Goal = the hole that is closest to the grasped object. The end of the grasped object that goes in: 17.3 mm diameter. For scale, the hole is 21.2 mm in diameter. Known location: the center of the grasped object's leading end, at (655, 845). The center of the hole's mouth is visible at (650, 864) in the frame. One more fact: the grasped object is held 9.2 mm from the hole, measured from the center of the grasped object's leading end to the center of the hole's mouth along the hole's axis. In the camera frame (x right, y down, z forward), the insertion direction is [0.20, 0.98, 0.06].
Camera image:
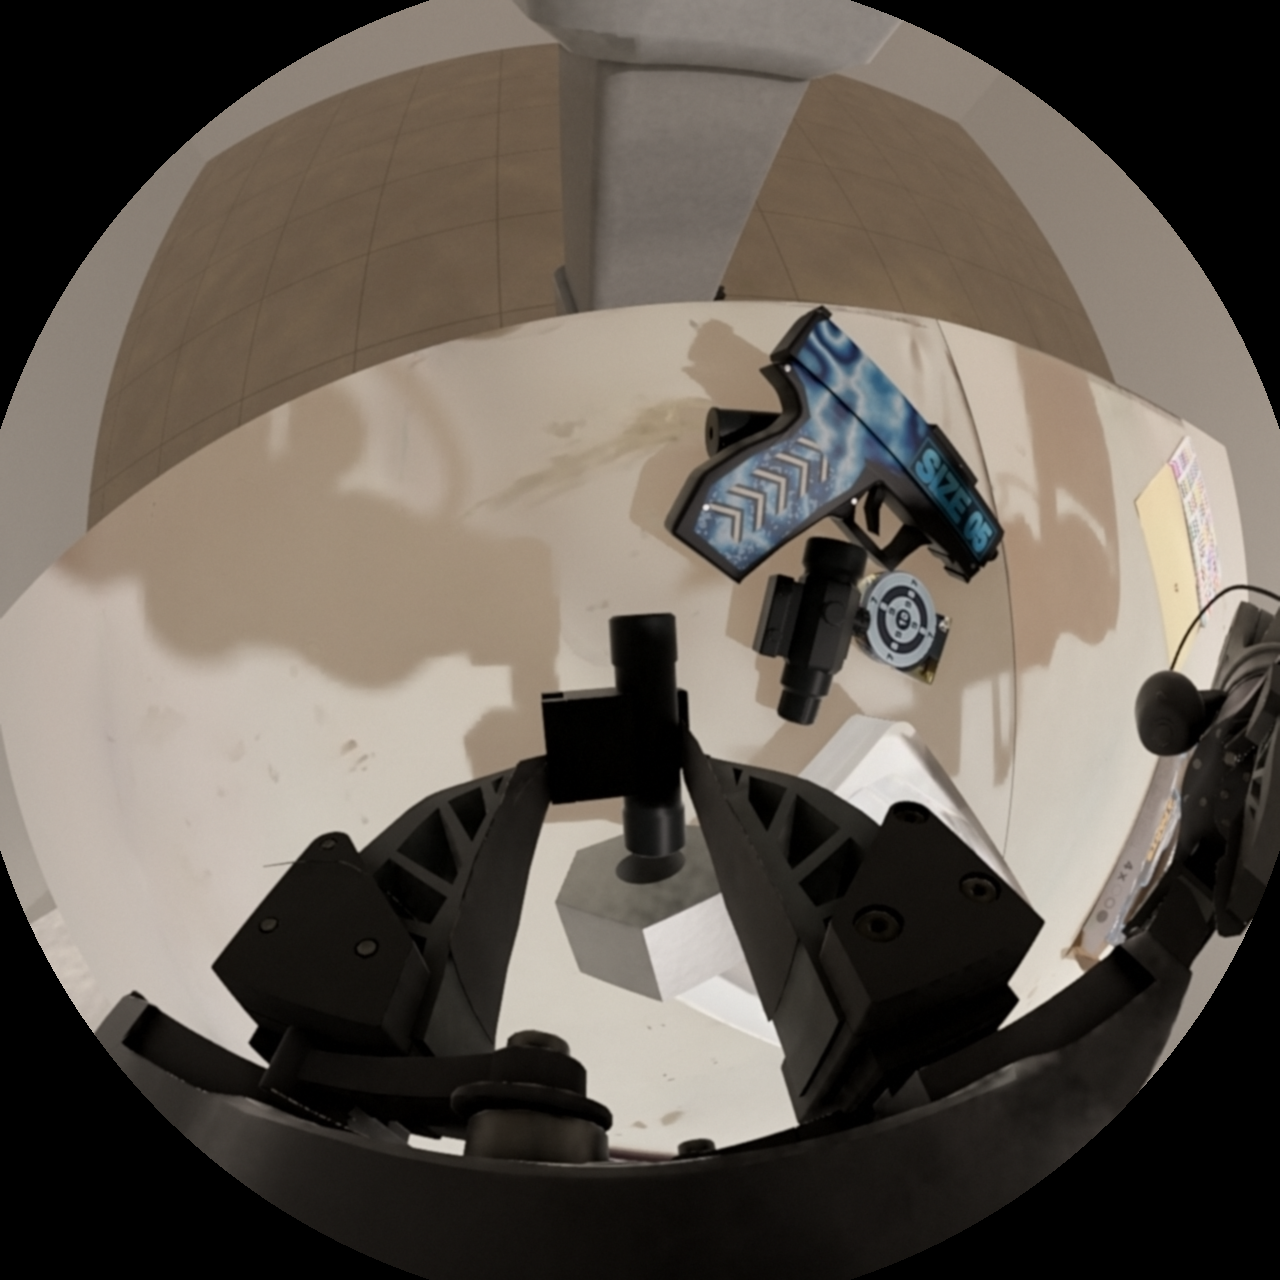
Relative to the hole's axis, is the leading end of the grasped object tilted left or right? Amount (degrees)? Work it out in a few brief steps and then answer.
Leading end at (655, 845)
50 mm back along its center line: (644, 668)
If it were straight, that would be at (618, 672)
The difference has a component of 26.6 px right
At about 3.9 px/mm, that's 26.6 / 3.9 = 6.8 mm
Its tail end leans asin(6.8 / 50) = 8° that way, so its leading end points left
Answer: left, 8°
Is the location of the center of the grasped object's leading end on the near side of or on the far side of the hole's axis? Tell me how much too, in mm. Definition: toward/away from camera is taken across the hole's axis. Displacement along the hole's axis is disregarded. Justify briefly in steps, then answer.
Leading end at (655, 845), hole at (650, 864)
Gap along the axis ≈ 9.2 mm
Pushed straight in, it lands at (661, 871)
Its miss has a component of 8.8 px to the near side
Scale that way ≈ 1.71 px/mm
Offset = 8.8 / 1.71 = 5.1 mm
Answer: near side, 5.1 mm
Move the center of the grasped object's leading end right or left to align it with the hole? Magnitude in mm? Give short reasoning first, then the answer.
Leading end at (655, 845), hole at (650, 864)
Gap along the axis ≈ 9.2 mm
Pushed straight in, it lands at (661, 871)
Its miss has a component of 9.1 px right
Scale that way ≈ 3.43 px/mm
Offset = 9.1 / 3.43 = 2.7 mm
Answer: left, 2.7 mm
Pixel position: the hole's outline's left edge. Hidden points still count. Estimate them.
(615, 871)
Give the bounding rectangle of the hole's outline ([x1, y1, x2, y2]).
[615, 847, 685, 884]
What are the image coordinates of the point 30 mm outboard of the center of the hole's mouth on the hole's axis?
(629, 774)
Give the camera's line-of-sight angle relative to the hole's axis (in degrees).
59°
